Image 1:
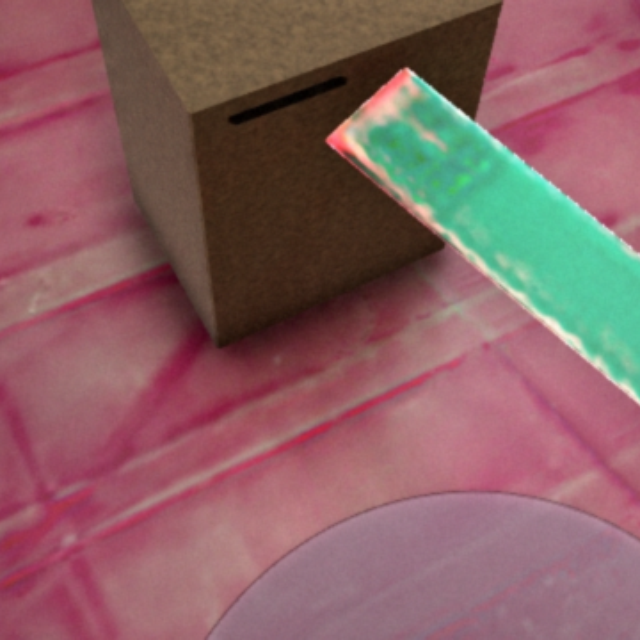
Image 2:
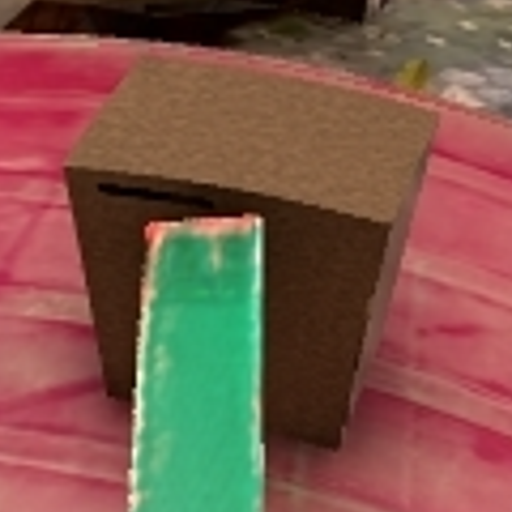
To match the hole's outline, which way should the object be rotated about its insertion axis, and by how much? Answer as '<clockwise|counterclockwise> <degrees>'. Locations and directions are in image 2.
clockwise 7
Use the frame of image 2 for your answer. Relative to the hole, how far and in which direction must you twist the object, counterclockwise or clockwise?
Twist it 7° clockwise.
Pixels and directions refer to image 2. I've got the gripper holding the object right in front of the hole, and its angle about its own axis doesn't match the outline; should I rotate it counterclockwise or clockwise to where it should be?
Rotate it 7° clockwise.
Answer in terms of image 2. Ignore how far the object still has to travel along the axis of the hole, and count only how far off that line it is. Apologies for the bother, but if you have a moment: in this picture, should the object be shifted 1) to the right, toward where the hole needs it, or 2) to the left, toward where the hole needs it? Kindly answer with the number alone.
2
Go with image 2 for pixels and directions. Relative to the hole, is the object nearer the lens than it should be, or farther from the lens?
Nearer
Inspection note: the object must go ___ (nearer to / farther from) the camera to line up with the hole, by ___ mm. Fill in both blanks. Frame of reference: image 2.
Farther from, 3 mm
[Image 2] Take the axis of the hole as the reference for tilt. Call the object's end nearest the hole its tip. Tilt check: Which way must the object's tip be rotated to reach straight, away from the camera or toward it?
The tip must be rotated 8° toward the camera.
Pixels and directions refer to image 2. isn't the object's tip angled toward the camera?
no
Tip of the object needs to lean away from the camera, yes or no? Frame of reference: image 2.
No
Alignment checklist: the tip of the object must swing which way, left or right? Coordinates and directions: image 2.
right
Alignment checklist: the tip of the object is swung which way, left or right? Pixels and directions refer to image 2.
left
